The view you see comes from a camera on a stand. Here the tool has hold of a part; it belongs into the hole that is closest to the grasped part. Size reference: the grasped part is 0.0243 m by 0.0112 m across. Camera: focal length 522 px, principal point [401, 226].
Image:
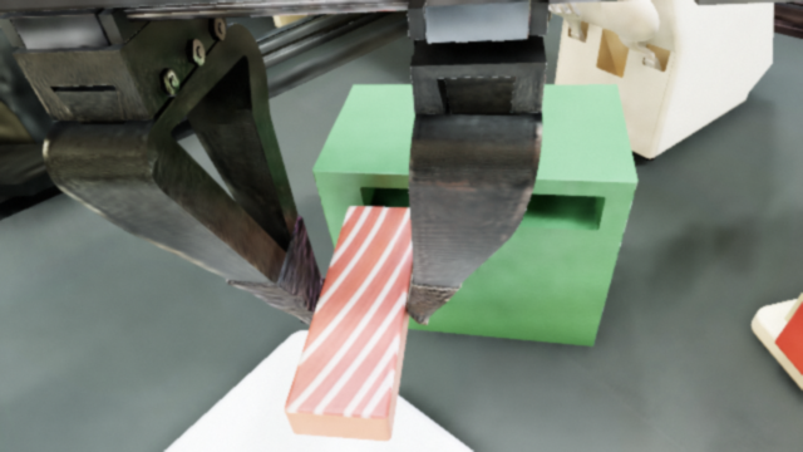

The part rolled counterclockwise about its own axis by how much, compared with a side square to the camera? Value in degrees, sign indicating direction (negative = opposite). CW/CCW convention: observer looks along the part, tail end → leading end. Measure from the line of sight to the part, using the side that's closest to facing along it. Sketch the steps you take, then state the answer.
Across its leading end, its midline runs from [350, 217] to [421, 219]
Square to the camera, that would run from [350, 210] to [420, 226]
So it's rolled about 14° counterclockwise
Final answer: 14
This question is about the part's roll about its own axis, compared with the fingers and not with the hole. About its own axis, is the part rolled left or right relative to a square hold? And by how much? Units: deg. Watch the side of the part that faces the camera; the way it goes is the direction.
1° right
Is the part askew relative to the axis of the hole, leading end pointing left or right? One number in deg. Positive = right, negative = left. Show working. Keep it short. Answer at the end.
Leading end at [385, 218]
50 mm back along its center line: [358, 339]
If it were straight, that would be at [348, 344]
The difference has a component of 8.2 px right
At about 3.73 px/mm, that's 8.2 / 3.73 = 2.2 mm
Its tail end leans asin(2.2 / 50) = 3° that way, so its leading end points left
Final answer: -3
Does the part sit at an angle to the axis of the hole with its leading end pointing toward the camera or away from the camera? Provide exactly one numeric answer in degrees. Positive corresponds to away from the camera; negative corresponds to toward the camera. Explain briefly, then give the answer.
Leading end at [385, 218]
50 mm back along its center line: [358, 339]
If it were straight, that would be at [348, 344]
The difference has a component of 7.0 px toward the camera
At about 1.96 px/mm, that's 7.0 / 1.96 = 3.6 mm
Its tail end leans asin(3.6 / 50) = 4° that way, so its leading end points away from the camera
Final answer: 4
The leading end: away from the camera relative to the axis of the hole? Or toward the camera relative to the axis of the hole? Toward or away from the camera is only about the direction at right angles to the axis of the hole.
Away
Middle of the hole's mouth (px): [402, 204]
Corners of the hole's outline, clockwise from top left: [359, 186], [442, 190], [444, 222], [366, 218]
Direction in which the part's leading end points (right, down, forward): [0.12, -0.66, 0.75]
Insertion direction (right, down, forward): [0.18, -0.69, 0.70]
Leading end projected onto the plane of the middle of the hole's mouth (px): [387, 210]
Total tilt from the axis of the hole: 5°
